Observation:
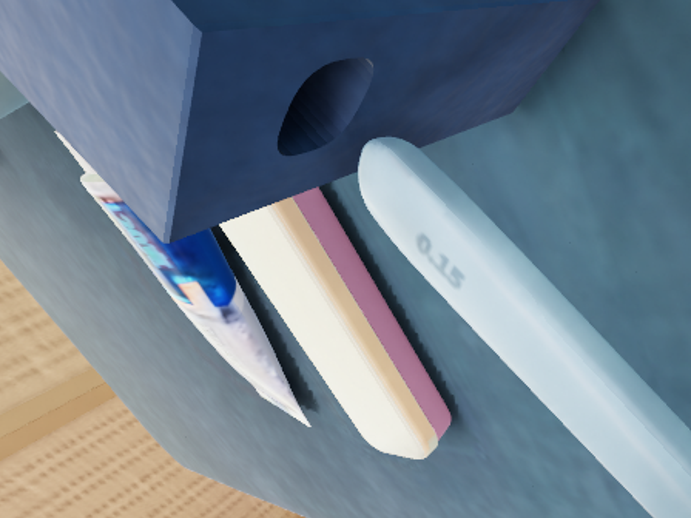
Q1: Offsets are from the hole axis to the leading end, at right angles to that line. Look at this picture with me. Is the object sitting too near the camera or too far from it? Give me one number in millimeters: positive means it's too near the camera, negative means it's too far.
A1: -9.0 mm

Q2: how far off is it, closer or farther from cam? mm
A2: farther, 9.0 mm

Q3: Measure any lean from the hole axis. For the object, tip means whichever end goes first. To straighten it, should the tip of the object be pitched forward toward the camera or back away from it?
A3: The tip should be pitched forward toward the camera.

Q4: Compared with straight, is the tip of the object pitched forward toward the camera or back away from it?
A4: The tip is pitched back away from the camera.
